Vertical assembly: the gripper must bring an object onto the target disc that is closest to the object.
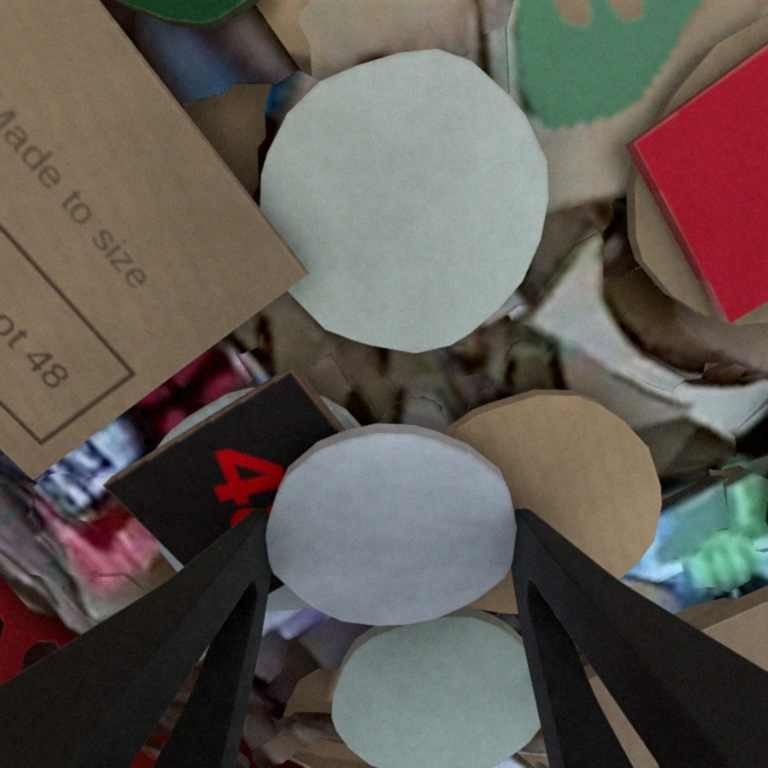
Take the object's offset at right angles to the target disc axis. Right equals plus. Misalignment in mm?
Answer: -31.1 mm
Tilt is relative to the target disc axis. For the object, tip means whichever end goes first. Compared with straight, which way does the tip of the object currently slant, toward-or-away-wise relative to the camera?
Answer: Toward the camera
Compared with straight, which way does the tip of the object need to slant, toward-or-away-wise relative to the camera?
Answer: Away from the camera
